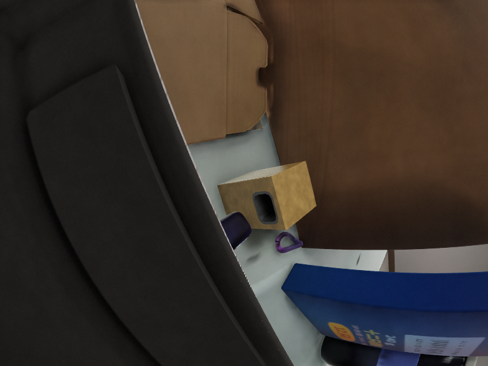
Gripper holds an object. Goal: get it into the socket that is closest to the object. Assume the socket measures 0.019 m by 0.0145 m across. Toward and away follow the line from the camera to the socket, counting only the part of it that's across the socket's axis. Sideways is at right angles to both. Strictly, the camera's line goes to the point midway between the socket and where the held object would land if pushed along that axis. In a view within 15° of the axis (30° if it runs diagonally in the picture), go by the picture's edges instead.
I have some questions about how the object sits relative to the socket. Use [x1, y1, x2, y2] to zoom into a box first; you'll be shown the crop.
[220, 160, 320, 260]
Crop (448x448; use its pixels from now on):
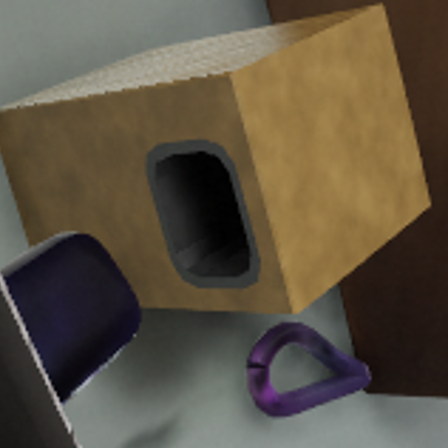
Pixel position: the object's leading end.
(98, 278)
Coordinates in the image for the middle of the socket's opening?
(201, 216)
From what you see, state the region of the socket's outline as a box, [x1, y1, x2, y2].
[154, 151, 250, 277]
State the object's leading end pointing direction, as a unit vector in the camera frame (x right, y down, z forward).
[0.57, -0.36, 0.74]
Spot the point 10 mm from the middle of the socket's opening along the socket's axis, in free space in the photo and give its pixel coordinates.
(156, 243)
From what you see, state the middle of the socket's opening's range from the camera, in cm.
14.5 cm
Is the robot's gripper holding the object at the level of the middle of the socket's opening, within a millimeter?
No
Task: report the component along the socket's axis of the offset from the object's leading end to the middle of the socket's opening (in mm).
21.7 mm
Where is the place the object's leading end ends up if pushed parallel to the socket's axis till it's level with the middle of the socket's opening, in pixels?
(203, 217)
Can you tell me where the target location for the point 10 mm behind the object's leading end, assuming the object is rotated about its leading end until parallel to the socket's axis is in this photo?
(42, 311)
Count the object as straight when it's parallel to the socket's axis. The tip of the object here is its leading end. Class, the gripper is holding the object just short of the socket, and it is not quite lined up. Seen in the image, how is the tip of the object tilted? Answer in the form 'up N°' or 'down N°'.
up 7.5°
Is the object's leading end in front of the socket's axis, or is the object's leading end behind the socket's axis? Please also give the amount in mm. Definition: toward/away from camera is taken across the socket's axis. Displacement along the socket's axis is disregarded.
In front, 0.2 mm
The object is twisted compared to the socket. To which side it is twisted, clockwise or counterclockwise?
Counterclockwise
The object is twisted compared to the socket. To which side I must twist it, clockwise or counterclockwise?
Clockwise
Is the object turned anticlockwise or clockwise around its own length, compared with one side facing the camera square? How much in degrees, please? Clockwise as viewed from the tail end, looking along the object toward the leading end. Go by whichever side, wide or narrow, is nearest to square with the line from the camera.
Clockwise, 9.5 degrees
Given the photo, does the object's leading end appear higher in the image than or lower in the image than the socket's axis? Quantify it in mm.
Lower, 0.2 mm
